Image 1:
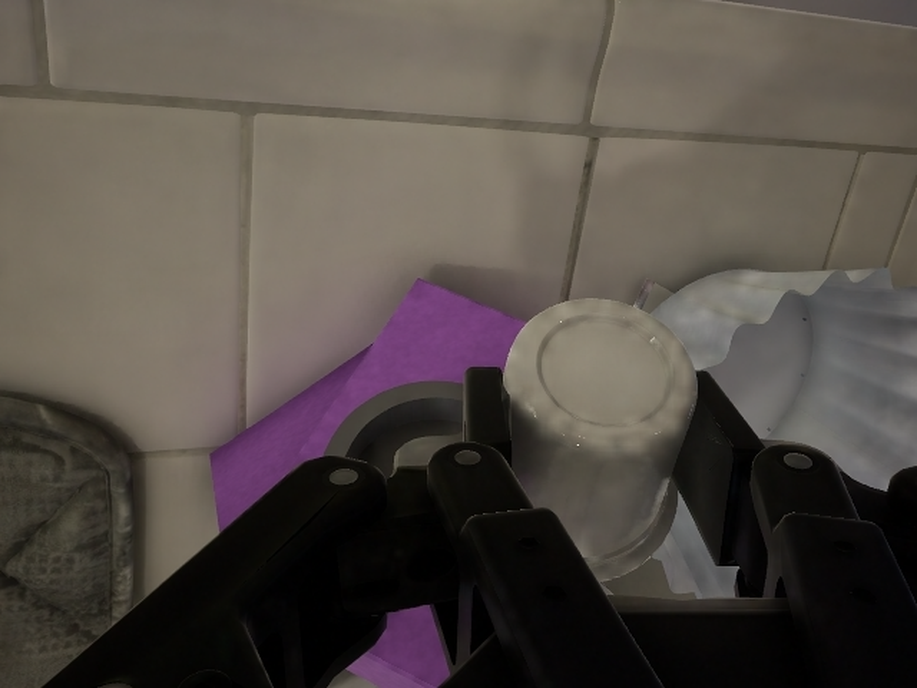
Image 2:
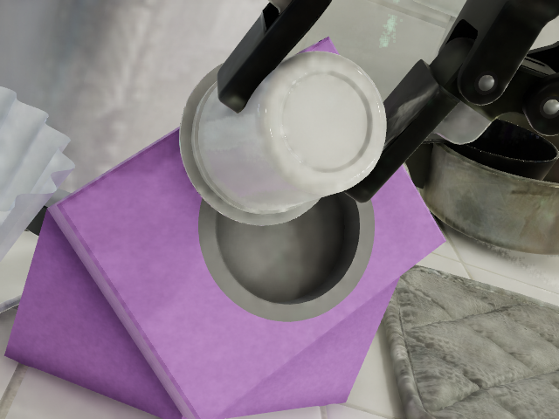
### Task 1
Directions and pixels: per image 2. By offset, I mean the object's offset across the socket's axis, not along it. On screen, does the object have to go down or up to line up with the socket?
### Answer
Down

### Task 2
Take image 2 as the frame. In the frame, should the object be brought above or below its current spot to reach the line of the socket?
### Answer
Below

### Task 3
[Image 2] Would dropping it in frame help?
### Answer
Yes

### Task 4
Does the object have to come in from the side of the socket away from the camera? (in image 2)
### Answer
No

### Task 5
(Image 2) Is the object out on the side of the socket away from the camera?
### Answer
No
